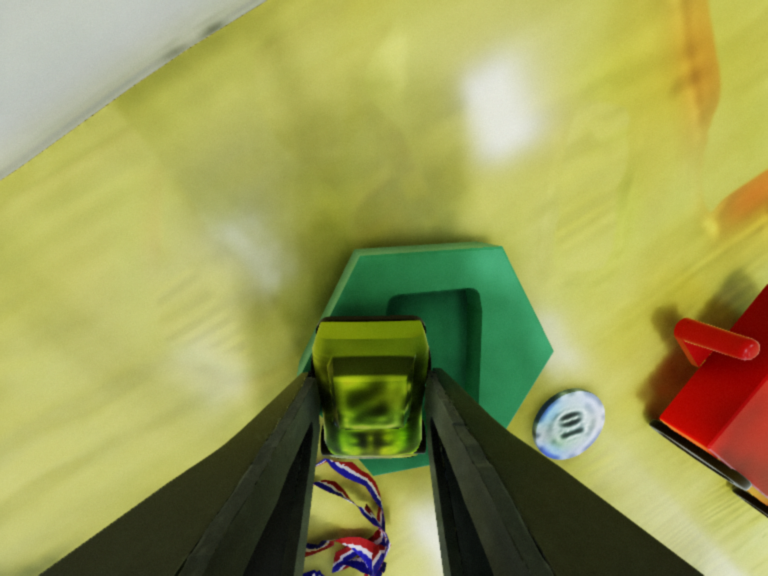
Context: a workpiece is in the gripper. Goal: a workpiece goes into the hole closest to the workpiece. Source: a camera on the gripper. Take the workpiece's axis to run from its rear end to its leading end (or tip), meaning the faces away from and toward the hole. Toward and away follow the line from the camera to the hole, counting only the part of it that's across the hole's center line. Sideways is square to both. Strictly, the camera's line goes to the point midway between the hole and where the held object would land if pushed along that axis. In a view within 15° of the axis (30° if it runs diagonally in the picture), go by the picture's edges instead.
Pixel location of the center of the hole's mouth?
(434, 368)
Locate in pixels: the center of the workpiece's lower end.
(373, 389)
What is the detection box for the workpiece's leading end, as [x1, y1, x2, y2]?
[313, 313, 428, 450]
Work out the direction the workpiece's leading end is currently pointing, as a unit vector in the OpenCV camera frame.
[-0.02, -0.40, 0.92]
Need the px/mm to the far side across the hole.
2.3
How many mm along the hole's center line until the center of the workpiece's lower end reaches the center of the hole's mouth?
8 mm
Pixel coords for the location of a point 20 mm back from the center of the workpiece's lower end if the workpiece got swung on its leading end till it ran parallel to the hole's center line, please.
(384, 429)
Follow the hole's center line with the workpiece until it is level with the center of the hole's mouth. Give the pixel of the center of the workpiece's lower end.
(369, 377)
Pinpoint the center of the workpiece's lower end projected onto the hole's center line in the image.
(442, 379)
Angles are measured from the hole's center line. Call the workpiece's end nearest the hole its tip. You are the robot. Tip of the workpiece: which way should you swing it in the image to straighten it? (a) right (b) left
b
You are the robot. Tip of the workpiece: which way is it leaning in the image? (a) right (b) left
a
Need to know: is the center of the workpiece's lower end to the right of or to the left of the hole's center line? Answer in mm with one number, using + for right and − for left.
-23
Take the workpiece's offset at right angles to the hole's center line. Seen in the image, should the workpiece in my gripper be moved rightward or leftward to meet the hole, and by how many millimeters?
Rightward, 23 mm
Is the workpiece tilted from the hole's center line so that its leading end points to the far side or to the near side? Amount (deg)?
near side, 5°
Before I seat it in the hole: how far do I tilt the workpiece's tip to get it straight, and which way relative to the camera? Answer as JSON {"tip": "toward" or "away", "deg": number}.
{"tip": "away", "deg": 5}
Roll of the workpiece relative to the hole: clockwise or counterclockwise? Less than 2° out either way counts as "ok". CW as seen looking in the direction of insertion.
ok
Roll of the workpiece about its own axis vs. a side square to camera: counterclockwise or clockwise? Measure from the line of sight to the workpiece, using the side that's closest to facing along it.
counterclockwise
